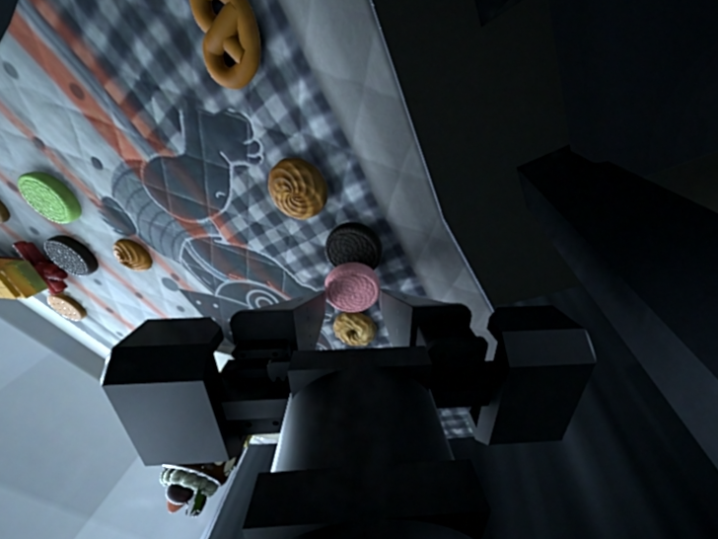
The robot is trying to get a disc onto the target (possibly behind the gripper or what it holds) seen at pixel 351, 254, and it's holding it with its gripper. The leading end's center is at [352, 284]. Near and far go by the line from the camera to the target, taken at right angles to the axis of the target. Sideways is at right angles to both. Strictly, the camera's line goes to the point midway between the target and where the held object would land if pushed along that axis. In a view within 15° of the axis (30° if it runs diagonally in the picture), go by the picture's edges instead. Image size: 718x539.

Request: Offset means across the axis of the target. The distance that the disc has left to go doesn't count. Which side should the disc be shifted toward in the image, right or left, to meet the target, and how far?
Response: Left, 8.5 mm

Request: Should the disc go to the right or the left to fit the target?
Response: It should go to the left.
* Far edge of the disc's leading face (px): [344, 303]

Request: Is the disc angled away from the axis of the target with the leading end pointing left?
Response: Yes

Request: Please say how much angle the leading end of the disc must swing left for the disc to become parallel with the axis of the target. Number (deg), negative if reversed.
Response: -14
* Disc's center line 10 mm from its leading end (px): [352, 292]

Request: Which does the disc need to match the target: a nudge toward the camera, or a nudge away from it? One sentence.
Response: It needs a nudge toward the camera.

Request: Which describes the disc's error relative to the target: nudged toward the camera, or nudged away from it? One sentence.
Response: It's nudged away from the camera.
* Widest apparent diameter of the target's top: 57 px
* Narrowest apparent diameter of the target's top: 47 px
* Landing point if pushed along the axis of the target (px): [354, 277]
